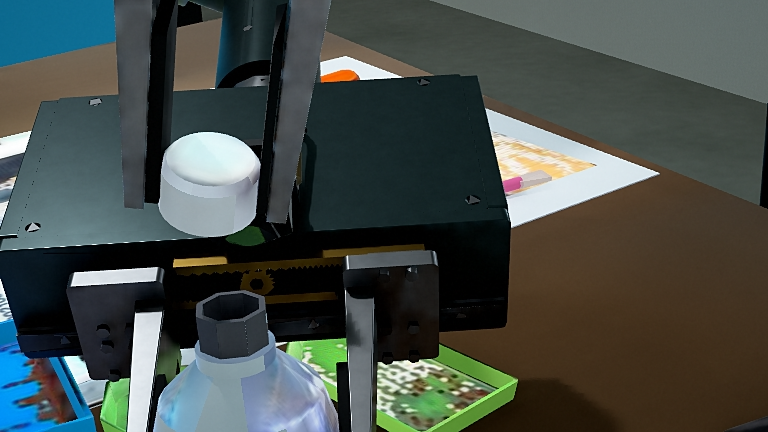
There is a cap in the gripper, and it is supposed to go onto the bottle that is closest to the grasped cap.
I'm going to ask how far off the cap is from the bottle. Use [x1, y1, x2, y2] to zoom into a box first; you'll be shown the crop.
[80, 90, 410, 420]
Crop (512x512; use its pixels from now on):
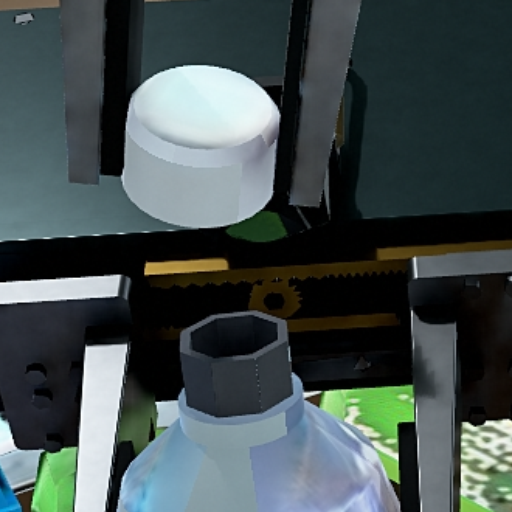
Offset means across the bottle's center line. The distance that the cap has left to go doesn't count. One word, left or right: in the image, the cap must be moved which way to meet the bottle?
right
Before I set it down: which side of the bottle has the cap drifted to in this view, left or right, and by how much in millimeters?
Left, 2.2 millimeters
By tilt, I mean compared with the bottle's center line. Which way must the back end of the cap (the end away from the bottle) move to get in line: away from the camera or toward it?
Away from the camera
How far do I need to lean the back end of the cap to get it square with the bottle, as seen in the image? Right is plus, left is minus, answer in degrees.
-8°
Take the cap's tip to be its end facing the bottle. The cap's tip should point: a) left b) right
b
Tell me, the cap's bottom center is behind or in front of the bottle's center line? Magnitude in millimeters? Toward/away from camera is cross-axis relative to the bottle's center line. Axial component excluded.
1.2 mm in front
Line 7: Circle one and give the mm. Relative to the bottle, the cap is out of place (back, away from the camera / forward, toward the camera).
Forward, toward the camera, 1.2 mm
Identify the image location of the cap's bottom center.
[199, 177]
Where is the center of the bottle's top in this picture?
[233, 336]
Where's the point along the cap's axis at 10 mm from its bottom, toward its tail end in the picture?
[202, 122]
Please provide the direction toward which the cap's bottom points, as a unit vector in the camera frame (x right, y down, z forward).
[-0.14, 0.76, 0.64]
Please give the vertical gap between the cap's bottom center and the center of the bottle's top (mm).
26.7
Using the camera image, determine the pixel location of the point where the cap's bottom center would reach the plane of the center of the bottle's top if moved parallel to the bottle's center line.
[219, 341]
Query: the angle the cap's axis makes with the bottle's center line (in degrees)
20
